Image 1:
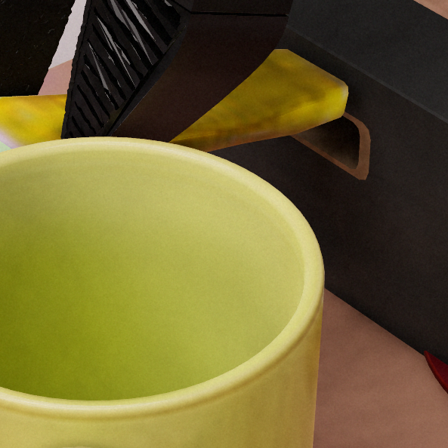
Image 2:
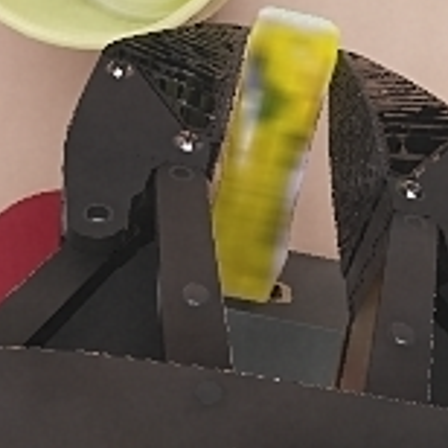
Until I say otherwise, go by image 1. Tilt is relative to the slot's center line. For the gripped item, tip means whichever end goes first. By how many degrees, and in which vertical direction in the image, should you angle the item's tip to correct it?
10.4° up

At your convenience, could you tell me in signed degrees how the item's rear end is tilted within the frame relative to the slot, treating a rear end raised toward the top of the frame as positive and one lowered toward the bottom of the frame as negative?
+10.4°

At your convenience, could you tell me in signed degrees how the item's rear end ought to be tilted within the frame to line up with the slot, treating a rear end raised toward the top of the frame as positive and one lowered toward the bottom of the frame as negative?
-10.4°

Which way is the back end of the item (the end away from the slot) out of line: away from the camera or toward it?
Toward it

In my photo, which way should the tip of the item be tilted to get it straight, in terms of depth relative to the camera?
Toward the camera

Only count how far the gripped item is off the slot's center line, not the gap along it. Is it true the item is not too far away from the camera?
Yes

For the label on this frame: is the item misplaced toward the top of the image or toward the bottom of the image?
Top

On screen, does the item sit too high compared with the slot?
Yes
